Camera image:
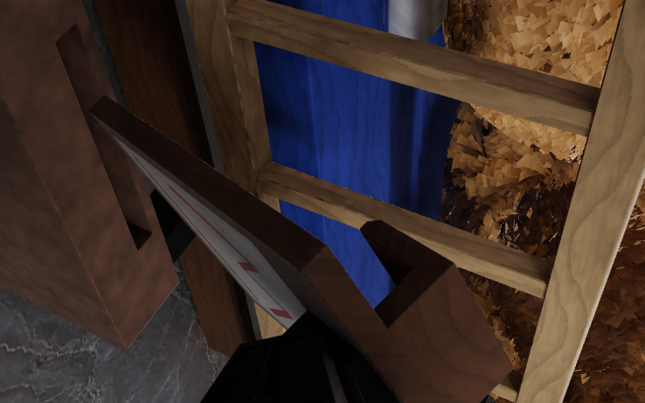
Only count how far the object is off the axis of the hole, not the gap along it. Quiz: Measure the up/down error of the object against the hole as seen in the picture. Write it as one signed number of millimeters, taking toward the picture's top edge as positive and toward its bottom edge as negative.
-6.0 mm
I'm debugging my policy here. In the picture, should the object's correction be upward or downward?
Upward
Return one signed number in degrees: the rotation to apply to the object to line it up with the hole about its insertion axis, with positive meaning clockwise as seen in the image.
11.2
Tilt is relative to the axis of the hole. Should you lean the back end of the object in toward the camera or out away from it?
away
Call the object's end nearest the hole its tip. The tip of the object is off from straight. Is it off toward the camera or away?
away
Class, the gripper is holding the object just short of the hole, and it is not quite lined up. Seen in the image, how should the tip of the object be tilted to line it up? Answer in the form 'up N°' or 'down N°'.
down 8.6°
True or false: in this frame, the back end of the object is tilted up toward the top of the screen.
False
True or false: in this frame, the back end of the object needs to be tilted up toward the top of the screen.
True
